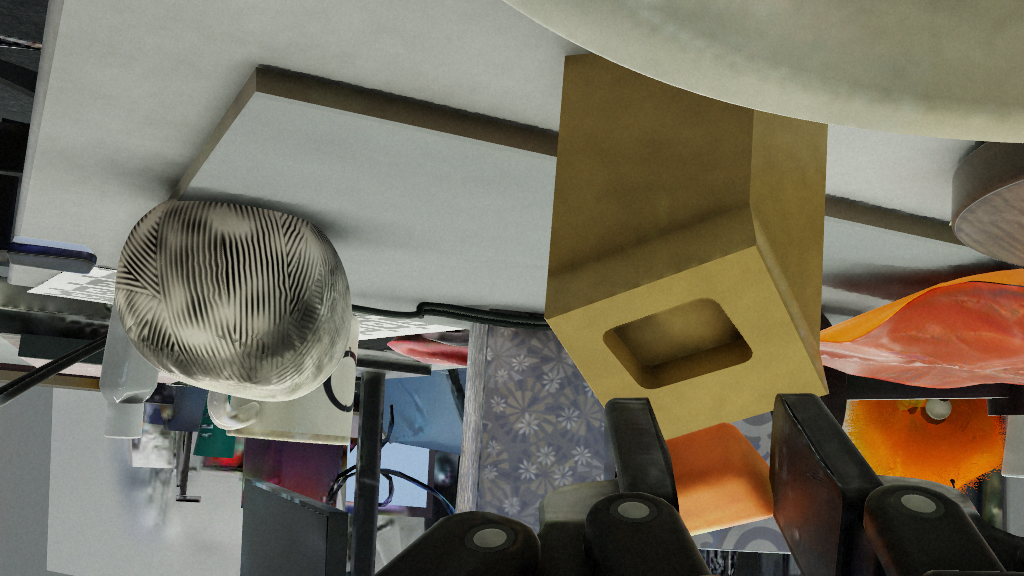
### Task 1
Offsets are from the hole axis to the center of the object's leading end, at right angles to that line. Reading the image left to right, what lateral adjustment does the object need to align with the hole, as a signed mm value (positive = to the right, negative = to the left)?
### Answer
-2.2 mm

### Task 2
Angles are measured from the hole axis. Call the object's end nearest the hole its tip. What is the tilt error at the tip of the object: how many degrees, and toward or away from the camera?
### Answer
3° toward the camera
